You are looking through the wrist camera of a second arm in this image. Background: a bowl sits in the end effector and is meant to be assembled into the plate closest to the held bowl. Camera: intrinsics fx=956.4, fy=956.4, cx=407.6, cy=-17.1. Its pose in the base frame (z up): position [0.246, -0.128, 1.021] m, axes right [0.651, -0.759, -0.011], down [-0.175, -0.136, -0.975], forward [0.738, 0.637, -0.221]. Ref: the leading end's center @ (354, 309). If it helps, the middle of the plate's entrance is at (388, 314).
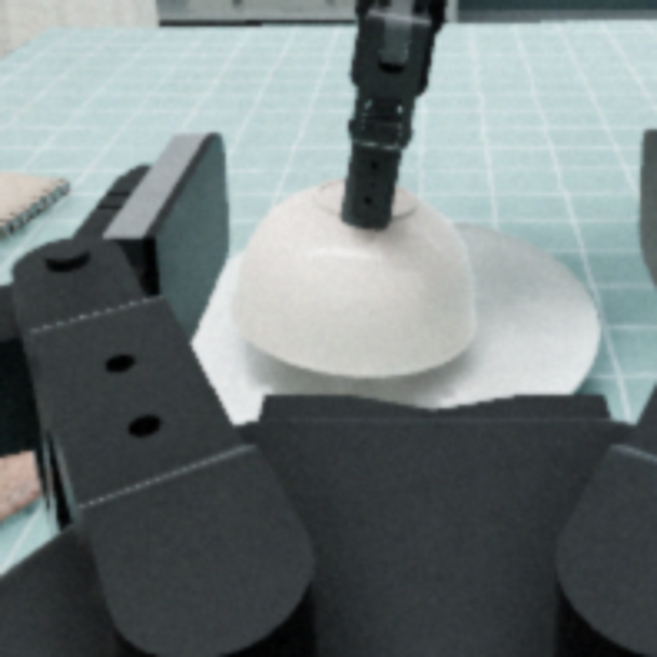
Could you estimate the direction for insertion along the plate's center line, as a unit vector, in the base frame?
[0.00, 0.00, -1.00]
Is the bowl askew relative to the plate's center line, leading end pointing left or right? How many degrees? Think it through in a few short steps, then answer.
Leading end at (354, 309)
30 mm back along its center line: (360, 250)
If it were straight, that would be at (352, 252)
The difference has a component of 7.5 px right
At about 2.12 px/mm, that's 7.5 / 2.12 = 3.5 mm
Its upper end leans asin(3.5 / 30) = 7° that way, so its leading end points left
So: Left, 7°
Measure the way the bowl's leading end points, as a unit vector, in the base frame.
[-0.14, 0.03, -0.99]
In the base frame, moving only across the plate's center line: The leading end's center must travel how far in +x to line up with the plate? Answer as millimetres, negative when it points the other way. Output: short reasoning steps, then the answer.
Move right ≈ 16.5 mm, along [0.69, -0.73, 0.00]
Move away from the camera ≈ 10.8 mm, along [0.73, 0.69, 0.00]
x: 16.5 × 0.69 + 10.8 × 0.73 = 19.3 mm
So: +19.3
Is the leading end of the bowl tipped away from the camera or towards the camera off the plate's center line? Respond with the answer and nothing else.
Towards
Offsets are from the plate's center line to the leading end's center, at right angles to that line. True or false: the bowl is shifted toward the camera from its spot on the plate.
True
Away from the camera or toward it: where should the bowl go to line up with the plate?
Away from it
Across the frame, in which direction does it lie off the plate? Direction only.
left
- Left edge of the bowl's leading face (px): (231, 300)
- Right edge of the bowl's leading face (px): (475, 318)
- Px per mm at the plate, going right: 2.0
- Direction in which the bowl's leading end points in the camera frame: [-0.10, 0.98, 0.14]
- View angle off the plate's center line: 58°
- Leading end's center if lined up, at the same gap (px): (387, 296)
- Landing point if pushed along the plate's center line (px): (354, 328)
